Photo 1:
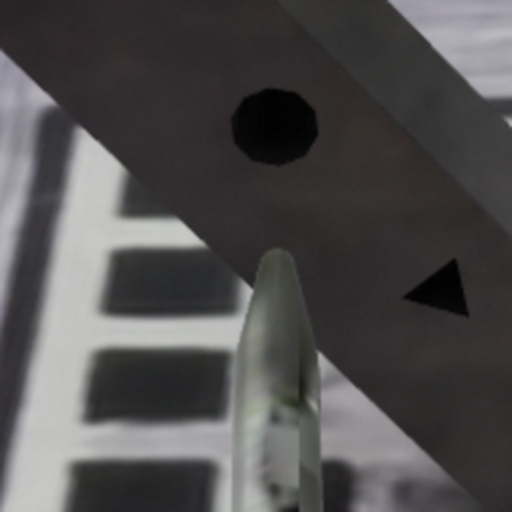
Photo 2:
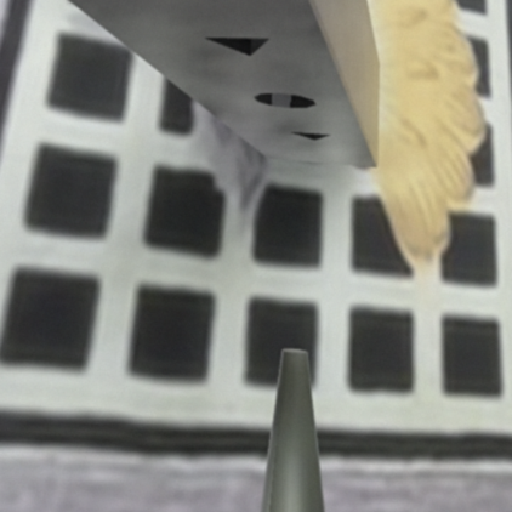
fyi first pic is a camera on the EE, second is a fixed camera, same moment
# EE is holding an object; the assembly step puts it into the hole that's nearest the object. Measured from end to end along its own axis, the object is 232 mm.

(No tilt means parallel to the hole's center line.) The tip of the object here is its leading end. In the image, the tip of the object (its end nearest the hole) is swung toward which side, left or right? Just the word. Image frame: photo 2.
left

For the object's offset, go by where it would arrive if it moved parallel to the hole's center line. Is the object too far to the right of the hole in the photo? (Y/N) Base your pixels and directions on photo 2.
Y

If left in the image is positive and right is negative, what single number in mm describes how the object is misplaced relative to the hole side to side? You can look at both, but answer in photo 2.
-2.8 mm

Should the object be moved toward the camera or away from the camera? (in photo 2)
away from the camera

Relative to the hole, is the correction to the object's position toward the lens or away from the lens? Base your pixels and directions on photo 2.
Away from the lens

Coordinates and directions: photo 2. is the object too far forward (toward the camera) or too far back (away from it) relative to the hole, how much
too far forward, 1.3 mm
